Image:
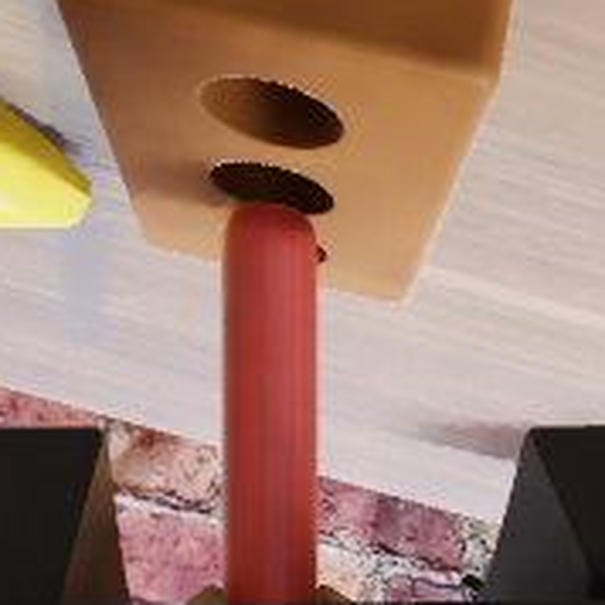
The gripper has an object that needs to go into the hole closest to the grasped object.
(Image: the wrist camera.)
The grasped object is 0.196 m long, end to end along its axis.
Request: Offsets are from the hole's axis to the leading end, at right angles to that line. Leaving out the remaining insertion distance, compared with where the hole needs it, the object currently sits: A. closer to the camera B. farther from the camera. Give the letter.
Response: B

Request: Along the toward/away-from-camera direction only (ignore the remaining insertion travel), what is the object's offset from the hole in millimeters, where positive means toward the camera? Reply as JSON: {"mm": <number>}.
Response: {"mm": -2.4}

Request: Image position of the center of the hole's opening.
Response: (271, 189)

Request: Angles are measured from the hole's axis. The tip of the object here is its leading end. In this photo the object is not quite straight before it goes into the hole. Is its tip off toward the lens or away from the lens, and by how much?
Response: Toward the lens, 5°

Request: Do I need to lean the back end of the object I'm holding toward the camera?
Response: Yes.

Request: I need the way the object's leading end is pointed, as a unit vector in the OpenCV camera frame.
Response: [0.07, -0.94, 0.35]

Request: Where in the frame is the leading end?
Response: (268, 205)

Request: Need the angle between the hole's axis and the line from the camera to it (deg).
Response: 69

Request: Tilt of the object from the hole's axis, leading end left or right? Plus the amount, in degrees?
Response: 10 degrees left

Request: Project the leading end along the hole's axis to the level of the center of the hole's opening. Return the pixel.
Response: (271, 195)

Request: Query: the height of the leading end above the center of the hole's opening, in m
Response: 0.0019

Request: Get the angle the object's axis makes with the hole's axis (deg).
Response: 11
